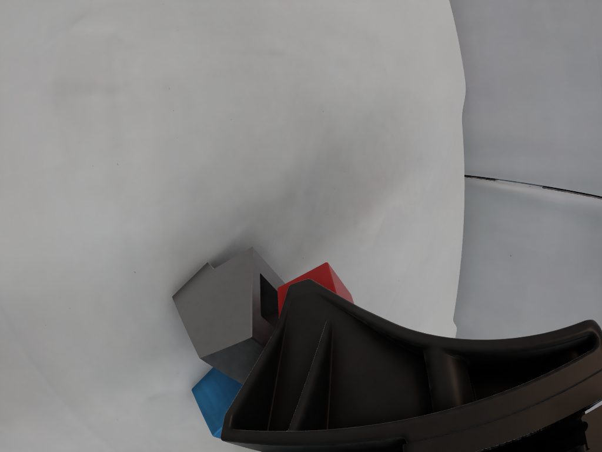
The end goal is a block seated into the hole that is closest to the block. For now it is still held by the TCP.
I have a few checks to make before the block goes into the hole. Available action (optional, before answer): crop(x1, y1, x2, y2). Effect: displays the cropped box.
crop(200, 180, 410, 390)
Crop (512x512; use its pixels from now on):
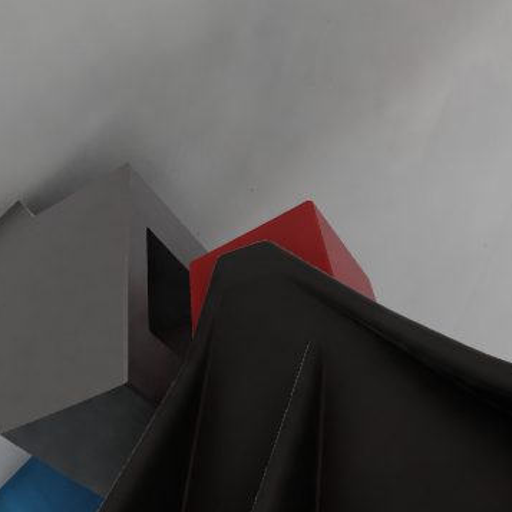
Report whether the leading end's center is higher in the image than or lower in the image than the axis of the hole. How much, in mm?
Lower, 10.0 mm
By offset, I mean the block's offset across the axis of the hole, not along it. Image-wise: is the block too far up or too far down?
Too far down
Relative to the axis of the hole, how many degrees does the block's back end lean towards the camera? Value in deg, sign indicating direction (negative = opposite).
1
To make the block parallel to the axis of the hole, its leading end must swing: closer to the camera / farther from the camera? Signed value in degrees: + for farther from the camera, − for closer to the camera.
-1
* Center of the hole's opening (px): (188, 314)
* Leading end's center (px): (229, 348)
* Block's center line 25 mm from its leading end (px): (335, 296)
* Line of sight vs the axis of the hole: 68°
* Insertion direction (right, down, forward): [-0.86, 0.49, 0.17]
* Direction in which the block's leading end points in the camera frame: [-0.85, 0.50, 0.19]
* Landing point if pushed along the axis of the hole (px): (211, 356)
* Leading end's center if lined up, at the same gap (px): (206, 306)
